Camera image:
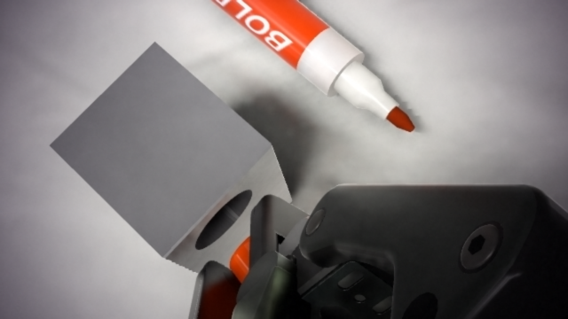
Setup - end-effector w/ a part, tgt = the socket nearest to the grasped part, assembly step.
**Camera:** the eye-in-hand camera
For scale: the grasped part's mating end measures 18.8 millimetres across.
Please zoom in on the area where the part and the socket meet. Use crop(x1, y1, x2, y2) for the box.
crop(150, 140, 300, 290)
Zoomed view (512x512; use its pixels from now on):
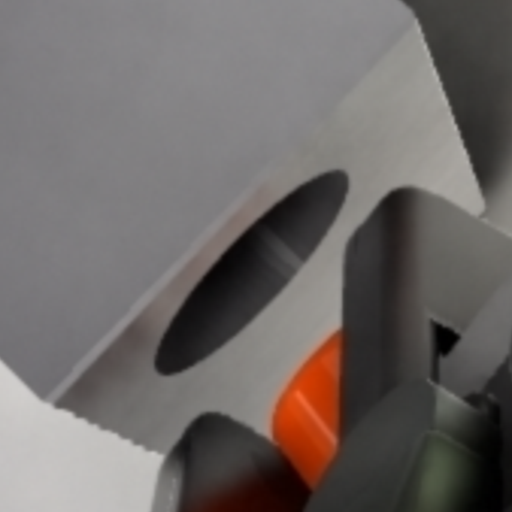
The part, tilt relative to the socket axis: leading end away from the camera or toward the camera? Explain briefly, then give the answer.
Leading end at [354, 363]
10 mm back along its center line: [440, 459]
If it were straight, that would be at [451, 454]
The difference has a component of 2.7 px toward the camera
At about 1.84 px/mm, that's 2.7 / 1.84 = 1.5 mm
Its back end leans asin(1.5 / 10) = 9° that way, so its leading end points away from the camera
=> Away
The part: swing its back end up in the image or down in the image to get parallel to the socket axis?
Up
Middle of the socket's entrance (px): [254, 273]
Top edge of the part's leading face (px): [435, 288]
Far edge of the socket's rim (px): [277, 295]
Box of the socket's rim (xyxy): [154, 169, 349, 374]
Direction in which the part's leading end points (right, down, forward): [-0.65, -0.65, 0.39]
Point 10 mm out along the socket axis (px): [349, 362]
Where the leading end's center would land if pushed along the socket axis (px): [263, 277]
